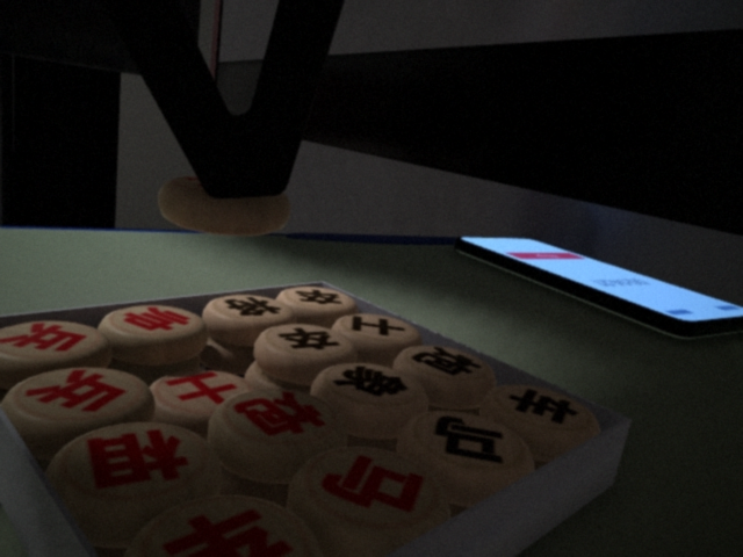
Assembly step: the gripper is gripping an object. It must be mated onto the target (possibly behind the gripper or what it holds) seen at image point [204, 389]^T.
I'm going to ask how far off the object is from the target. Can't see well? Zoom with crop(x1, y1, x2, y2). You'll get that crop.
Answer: crop(20, 100, 430, 510)
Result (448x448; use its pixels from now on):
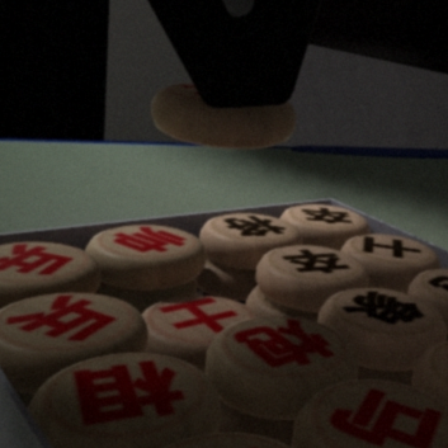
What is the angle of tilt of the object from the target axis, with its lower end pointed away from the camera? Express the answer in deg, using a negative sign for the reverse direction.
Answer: 1
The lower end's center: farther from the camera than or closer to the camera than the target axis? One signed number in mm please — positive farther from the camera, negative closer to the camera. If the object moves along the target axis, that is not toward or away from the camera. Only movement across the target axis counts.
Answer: -2.5
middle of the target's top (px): (202, 316)
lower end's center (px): (224, 135)
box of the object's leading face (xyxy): [155, 121, 289, 151]
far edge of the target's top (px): (204, 291)
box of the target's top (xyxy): [139, 291, 262, 345]
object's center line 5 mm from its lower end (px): (225, 109)
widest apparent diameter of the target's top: 123 px
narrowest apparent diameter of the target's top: 54 px
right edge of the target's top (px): (262, 318)
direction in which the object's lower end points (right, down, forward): [-0.14, 0.95, 0.27]
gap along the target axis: 39.6 mm
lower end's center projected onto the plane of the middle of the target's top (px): (208, 322)
